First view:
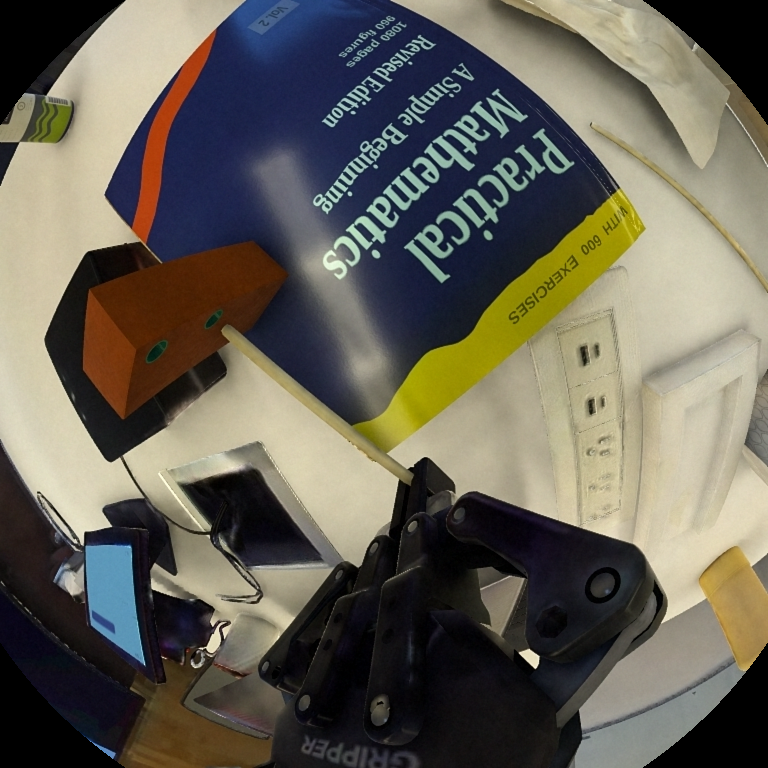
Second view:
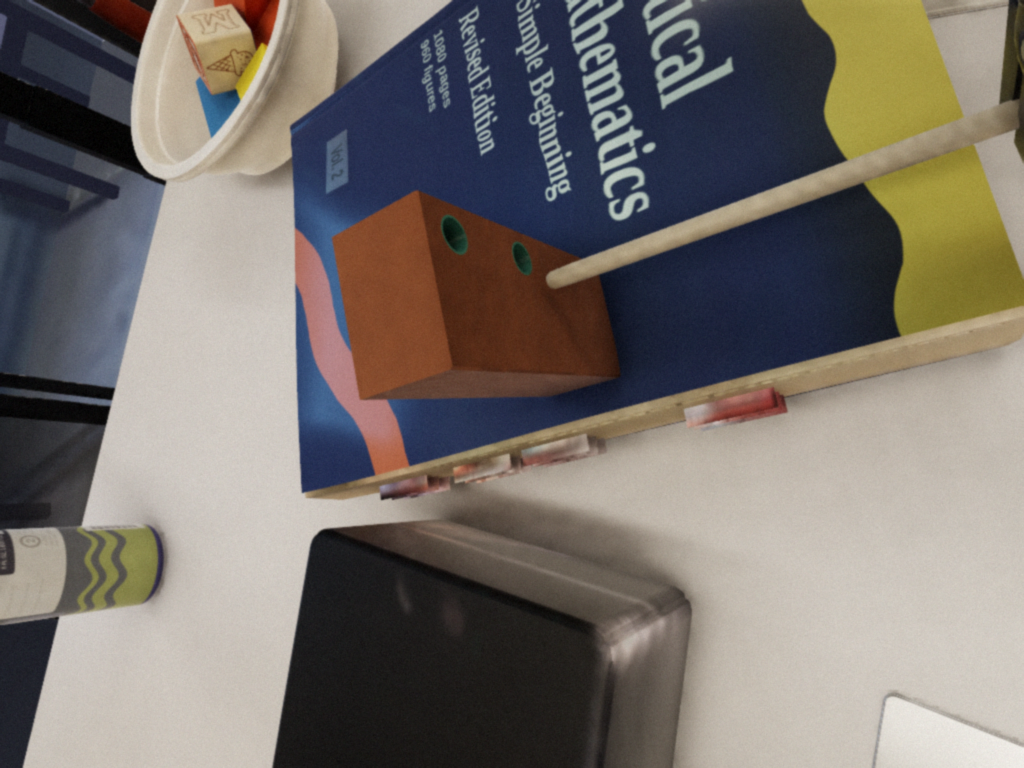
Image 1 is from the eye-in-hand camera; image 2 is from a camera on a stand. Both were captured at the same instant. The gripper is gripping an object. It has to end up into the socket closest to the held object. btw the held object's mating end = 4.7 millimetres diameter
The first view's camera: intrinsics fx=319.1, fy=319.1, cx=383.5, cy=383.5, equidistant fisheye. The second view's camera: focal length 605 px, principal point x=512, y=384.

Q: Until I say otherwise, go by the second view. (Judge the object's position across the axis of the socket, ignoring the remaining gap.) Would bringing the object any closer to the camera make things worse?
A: No
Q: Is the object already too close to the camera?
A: No
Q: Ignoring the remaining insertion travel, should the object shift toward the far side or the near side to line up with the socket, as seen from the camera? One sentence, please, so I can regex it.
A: It should shift toward the near side.
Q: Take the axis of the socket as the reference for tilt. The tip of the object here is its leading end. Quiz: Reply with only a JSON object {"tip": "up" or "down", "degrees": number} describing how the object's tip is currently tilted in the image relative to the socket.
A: {"tip": "up", "degrees": 2}
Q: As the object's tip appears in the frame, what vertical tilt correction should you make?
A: Tip tilted down
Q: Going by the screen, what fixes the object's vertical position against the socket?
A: Bring it higher
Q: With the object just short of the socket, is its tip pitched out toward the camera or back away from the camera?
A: Out toward the camera
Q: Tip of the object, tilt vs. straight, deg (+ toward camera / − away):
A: 4°
